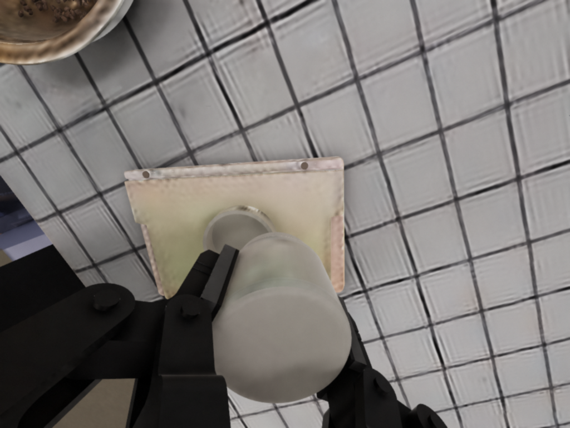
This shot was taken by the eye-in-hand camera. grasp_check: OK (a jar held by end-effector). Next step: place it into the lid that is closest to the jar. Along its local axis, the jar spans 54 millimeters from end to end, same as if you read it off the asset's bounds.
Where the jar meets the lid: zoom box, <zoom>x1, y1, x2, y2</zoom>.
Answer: <zoom>160, 140, 440, 420</zoom>
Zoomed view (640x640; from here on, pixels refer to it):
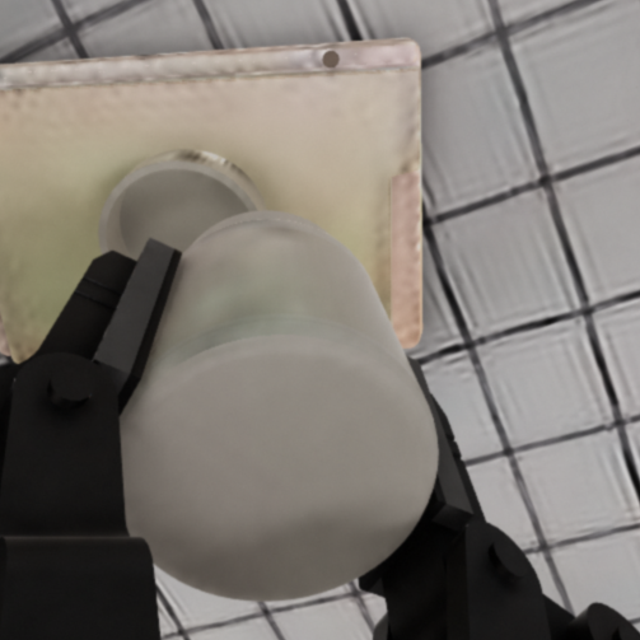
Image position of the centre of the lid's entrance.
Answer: (181, 242)
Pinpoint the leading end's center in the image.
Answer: (265, 295)
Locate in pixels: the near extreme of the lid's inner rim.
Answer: (204, 173)
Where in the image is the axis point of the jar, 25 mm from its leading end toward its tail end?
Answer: (269, 359)
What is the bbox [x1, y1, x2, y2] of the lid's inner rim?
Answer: [106, 168, 258, 309]
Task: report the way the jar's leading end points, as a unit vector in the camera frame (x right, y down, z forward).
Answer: [-0.07, -0.27, 0.96]
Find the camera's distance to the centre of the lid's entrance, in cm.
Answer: 16.0 cm
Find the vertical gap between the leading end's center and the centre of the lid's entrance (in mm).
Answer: 25.5
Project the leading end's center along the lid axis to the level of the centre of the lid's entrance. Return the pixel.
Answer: (273, 248)
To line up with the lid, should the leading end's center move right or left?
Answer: Left
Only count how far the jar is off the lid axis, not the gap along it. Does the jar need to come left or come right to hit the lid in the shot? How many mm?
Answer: Left, 24.3 mm
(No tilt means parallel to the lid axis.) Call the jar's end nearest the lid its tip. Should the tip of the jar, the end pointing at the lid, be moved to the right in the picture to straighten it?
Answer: Yes
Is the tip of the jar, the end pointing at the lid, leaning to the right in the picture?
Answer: No
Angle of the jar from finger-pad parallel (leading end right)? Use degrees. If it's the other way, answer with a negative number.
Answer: 0
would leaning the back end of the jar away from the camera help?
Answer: yes
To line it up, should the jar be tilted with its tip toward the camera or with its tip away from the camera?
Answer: Tilt it 4° with its tip toward the camera.
